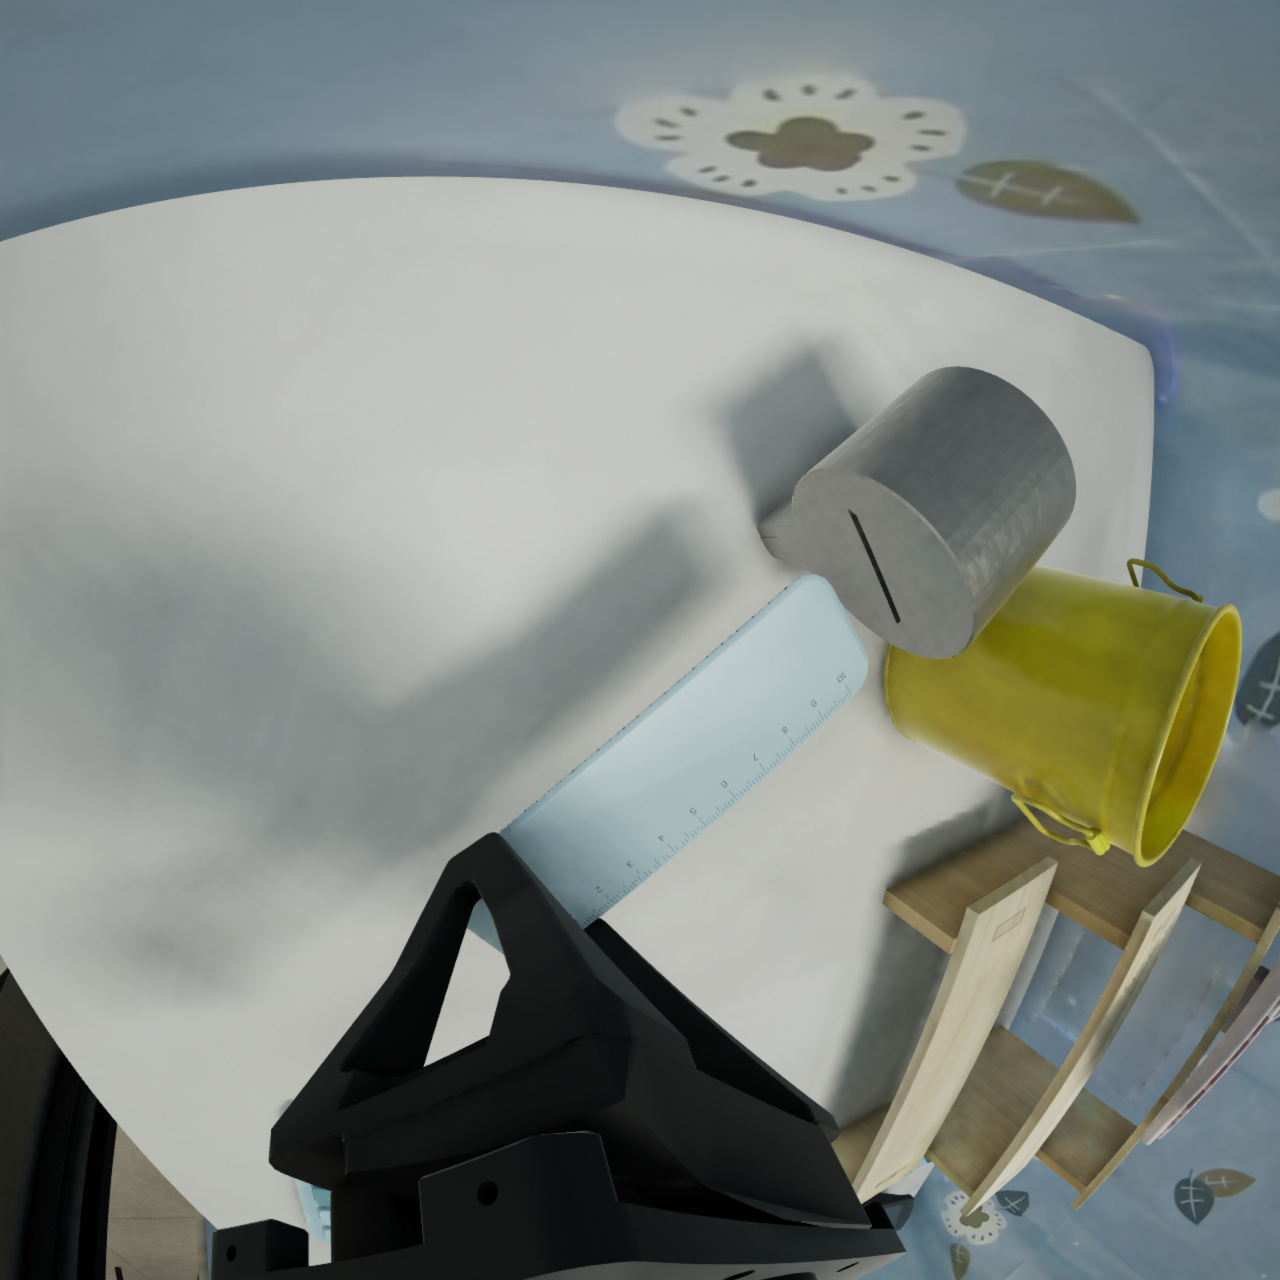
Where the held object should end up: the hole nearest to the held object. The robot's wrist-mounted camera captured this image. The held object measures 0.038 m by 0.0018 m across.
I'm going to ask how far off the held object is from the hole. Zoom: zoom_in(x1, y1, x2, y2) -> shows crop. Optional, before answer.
zoom_in(470, 390, 1020, 940)
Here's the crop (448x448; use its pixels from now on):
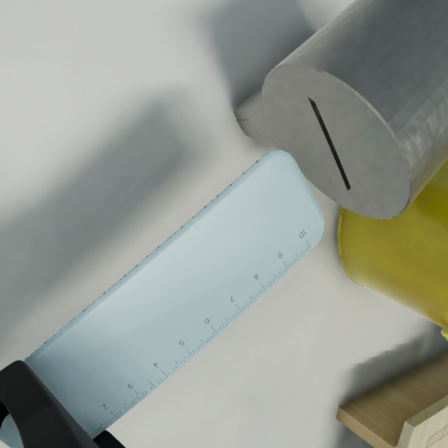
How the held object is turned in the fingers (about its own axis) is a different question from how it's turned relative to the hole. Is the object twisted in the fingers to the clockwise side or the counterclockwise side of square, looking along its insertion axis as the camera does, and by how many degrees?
the counterclockwise side, 2 degrees
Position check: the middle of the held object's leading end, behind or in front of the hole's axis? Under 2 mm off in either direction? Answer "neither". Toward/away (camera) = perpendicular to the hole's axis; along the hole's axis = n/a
in front
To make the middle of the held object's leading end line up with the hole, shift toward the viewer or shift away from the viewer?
away
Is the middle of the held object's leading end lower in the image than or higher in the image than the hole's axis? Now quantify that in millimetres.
4.4 mm lower
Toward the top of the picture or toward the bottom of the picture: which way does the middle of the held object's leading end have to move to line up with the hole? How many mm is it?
4.4 mm up
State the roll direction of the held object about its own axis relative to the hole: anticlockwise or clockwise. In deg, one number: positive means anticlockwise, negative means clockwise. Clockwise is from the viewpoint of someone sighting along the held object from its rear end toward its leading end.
2
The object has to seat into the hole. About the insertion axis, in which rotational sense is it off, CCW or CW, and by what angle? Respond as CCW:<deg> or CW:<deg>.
CCW:2
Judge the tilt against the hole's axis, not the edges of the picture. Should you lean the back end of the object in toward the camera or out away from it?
toward
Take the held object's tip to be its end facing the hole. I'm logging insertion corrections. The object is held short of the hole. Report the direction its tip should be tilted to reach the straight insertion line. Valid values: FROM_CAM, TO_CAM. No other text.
FROM_CAM
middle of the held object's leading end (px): (310, 187)
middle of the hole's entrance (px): (331, 146)
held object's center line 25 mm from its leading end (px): (251, 241)
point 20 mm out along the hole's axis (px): (292, 185)
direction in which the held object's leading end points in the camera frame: [0.76, -0.64, 0.11]
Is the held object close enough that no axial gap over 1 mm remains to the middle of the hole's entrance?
no
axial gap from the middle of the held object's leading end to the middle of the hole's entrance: 17.9 mm
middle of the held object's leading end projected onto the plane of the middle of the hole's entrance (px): (345, 152)
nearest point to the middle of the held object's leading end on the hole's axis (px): (296, 181)
